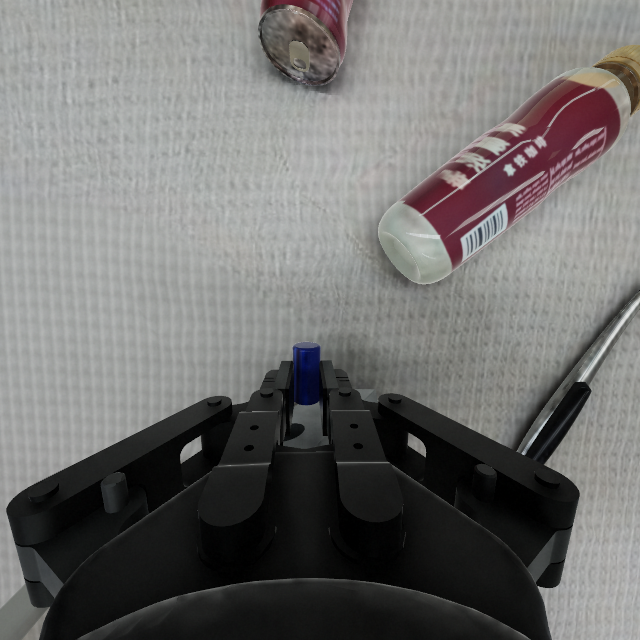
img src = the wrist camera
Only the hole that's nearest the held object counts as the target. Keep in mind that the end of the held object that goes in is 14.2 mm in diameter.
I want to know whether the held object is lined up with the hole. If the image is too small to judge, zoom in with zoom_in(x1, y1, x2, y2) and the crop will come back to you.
zoom_in(240, 300, 410, 470)
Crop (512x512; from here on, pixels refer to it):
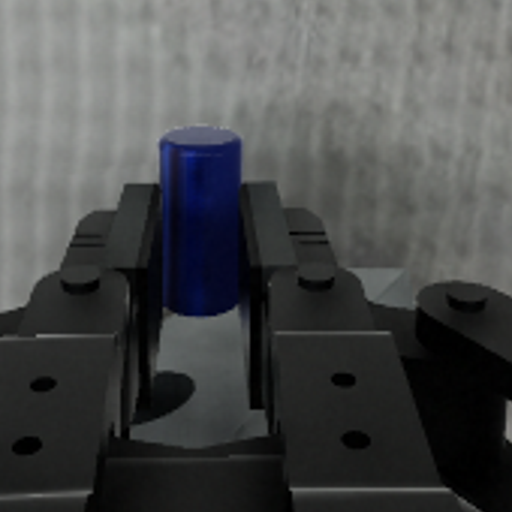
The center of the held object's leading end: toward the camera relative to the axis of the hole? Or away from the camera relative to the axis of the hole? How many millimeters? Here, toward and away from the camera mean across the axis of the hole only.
Away, 3.7 mm
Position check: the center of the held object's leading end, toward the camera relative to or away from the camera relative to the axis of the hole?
Away
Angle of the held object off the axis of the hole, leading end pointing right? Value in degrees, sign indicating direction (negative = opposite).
-10.2
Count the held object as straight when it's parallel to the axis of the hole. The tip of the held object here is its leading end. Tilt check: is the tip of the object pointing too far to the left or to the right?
left
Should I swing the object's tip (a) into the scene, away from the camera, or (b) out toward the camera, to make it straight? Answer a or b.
b
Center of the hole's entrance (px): [140, 398]
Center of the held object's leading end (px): [200, 299]
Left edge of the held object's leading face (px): [161, 302]
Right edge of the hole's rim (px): [194, 383]
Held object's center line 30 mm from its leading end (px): [200, 136]
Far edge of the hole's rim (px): [137, 375]
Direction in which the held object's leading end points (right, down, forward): [-0.01, 0.98, 0.19]
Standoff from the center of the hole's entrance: 13.2 mm
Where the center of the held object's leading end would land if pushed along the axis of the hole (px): [214, 369]
